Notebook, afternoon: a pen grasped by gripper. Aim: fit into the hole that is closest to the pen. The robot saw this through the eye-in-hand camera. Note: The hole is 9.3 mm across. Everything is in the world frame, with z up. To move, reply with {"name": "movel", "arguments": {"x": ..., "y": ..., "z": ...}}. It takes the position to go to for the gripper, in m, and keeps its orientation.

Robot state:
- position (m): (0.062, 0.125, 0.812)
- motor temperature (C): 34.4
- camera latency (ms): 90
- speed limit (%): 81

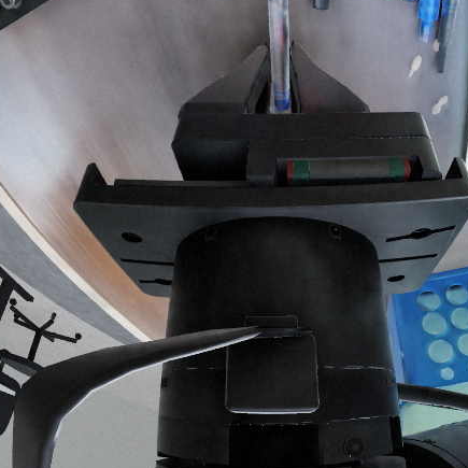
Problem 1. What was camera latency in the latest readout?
90 ms
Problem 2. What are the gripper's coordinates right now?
(0.062, 0.125, 0.812)
